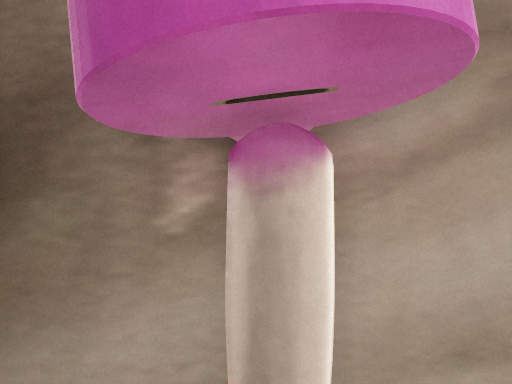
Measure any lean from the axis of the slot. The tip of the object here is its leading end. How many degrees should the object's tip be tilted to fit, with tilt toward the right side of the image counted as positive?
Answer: -6°
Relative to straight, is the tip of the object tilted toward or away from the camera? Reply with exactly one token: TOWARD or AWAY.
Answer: AWAY
